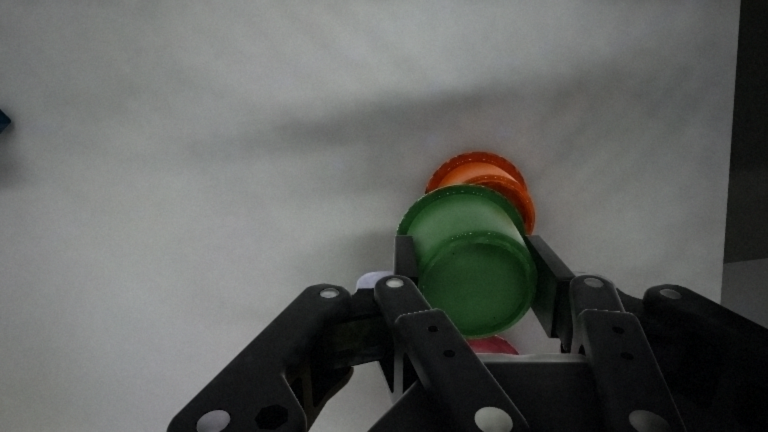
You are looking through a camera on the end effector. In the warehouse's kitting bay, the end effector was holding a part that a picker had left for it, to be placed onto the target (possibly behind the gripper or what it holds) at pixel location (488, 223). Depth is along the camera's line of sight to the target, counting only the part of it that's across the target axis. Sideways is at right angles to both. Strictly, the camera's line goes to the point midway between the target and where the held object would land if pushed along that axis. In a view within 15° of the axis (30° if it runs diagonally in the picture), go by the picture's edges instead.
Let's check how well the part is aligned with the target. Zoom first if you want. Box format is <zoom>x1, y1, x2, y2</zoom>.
<zoom>320, 100, 600, 380</zoom>
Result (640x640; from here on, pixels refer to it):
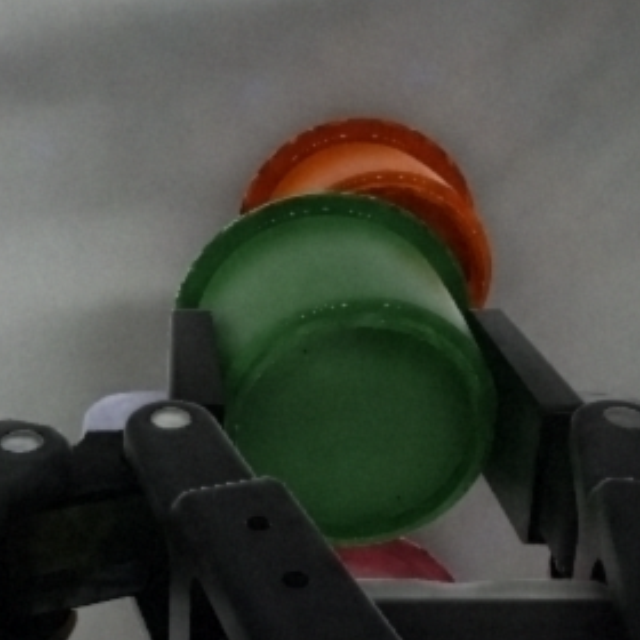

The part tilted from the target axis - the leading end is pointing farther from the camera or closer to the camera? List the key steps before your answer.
If it were straight, the part would be seen about 22° from end-on
It's seen about 27° from end-on
Its tail end leans 27 - 22 = 5° farther from the camera, so its leading end points closer to the camera
Final answer: Closer

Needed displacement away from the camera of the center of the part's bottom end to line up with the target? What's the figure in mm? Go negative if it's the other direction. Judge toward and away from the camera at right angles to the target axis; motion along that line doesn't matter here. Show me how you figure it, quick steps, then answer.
Leading end at (319, 331), target at (384, 281)
Gap along the axis ≈ 4.6 mm
Pushed straight on, it lands at (316, 323)
Its miss has a component of 7.2 px farther from the camera
Scale that way ≈ 5.01 px/mm
Offset = 7.2 / 5.01 = 1.4 mm
Final answer: -1.4
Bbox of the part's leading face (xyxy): [170, 189, 469, 459]
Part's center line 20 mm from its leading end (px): (337, 383)
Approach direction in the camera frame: [0.03, -0.29, 0.96]
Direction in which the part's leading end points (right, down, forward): [0.01, -0.37, 0.93]
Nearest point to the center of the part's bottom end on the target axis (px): (389, 289)
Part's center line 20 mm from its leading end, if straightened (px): (336, 375)
